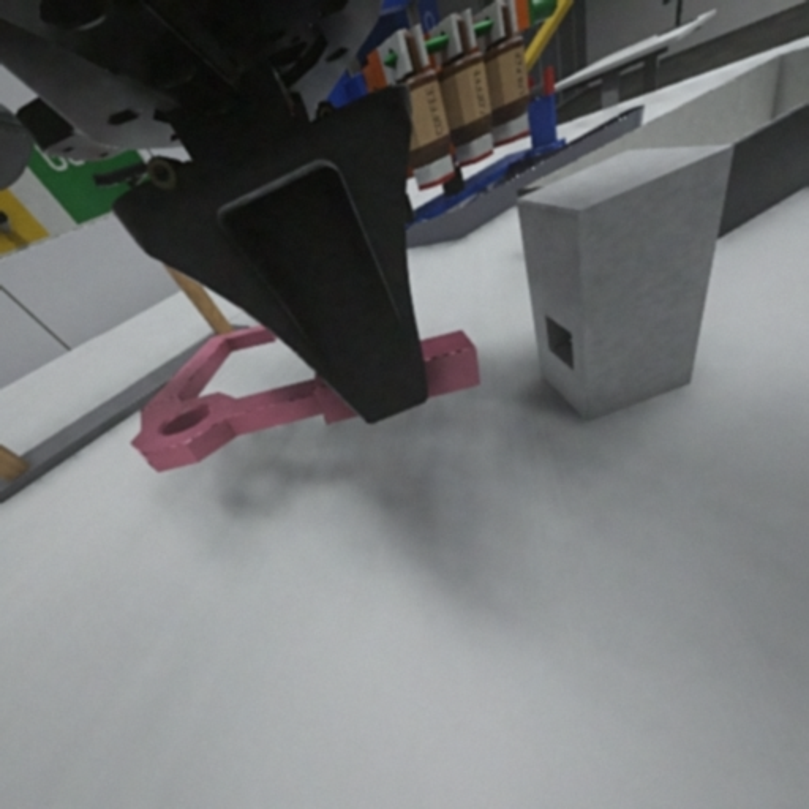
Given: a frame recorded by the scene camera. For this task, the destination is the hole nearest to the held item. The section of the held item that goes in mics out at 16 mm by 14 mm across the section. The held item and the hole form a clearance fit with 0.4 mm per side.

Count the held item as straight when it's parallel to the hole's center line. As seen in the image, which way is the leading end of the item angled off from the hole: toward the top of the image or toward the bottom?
bottom

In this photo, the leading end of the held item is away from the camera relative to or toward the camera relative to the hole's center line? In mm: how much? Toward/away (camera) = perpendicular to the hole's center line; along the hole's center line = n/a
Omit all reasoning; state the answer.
4 mm toward

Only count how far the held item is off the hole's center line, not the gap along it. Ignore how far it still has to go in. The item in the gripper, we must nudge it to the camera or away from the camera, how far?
Away from the camera, 4 mm.

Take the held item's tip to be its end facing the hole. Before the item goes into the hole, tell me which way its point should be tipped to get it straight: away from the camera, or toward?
Toward
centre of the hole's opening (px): (559, 342)
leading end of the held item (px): (471, 356)
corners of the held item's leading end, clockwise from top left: (462, 329), (476, 346), (480, 385), (466, 364)
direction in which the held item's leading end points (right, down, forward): [0.97, -0.25, 0.00]
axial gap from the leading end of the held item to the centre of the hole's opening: 30 mm
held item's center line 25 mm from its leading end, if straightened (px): (402, 384)
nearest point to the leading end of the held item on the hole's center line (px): (476, 375)
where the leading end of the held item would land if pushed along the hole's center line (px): (556, 322)
